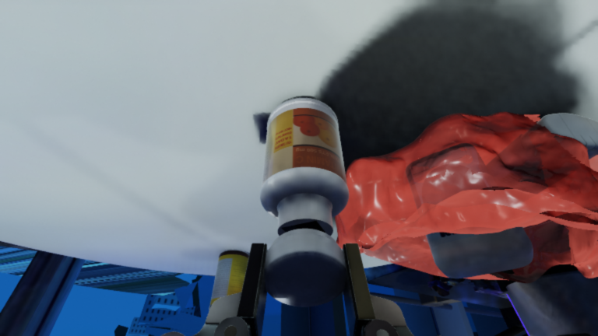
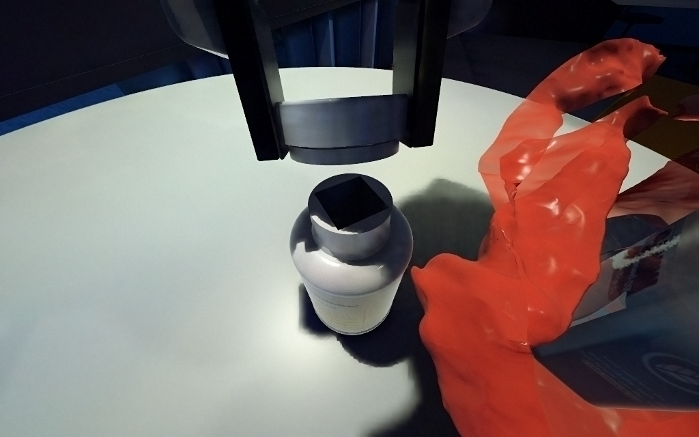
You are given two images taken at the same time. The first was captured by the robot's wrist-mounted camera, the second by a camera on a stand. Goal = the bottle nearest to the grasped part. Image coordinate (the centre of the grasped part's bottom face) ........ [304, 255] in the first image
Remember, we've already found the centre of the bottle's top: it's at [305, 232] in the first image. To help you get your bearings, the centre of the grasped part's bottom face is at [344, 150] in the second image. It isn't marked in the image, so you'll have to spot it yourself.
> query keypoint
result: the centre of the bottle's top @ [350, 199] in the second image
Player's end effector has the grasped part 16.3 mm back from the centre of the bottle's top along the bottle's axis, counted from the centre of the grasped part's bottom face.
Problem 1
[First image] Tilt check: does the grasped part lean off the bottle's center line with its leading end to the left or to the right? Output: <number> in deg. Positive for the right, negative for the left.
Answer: -0.4

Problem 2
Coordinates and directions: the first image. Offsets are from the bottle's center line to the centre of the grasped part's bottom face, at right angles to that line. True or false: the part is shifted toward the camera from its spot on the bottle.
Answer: True

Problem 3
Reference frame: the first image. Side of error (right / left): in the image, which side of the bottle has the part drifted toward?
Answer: Left

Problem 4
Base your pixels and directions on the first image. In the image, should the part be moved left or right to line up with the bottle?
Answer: Right

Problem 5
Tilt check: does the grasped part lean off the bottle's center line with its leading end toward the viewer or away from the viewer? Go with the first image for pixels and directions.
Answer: away

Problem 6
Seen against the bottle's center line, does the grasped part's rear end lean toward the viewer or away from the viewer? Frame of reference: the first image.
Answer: toward

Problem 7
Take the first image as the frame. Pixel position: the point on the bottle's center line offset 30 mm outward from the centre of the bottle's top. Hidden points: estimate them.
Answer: [306, 287]

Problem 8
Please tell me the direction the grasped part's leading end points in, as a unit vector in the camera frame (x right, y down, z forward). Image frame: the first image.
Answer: [-0.01, -0.50, 0.87]

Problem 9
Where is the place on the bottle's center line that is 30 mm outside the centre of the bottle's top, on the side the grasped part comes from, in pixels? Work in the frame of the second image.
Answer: [348, 121]

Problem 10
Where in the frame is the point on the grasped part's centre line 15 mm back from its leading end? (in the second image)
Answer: [341, 100]

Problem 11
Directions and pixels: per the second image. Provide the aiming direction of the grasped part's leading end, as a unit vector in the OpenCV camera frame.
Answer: [0.06, 0.87, 0.49]

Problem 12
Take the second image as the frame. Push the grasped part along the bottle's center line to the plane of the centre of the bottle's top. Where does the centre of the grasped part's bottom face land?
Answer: [345, 186]

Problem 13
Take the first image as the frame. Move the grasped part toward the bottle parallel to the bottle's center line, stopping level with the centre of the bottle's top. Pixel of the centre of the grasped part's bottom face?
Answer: [303, 226]

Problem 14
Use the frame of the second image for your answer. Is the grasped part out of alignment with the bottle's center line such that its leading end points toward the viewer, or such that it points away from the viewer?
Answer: toward

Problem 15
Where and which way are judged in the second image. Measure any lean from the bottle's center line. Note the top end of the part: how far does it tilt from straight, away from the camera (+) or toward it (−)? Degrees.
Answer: 20.8°

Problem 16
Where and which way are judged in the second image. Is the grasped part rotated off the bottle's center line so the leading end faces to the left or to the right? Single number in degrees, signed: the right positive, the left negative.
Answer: +1.7

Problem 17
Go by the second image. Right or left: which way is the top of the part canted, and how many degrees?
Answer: Left, 1.7 degrees
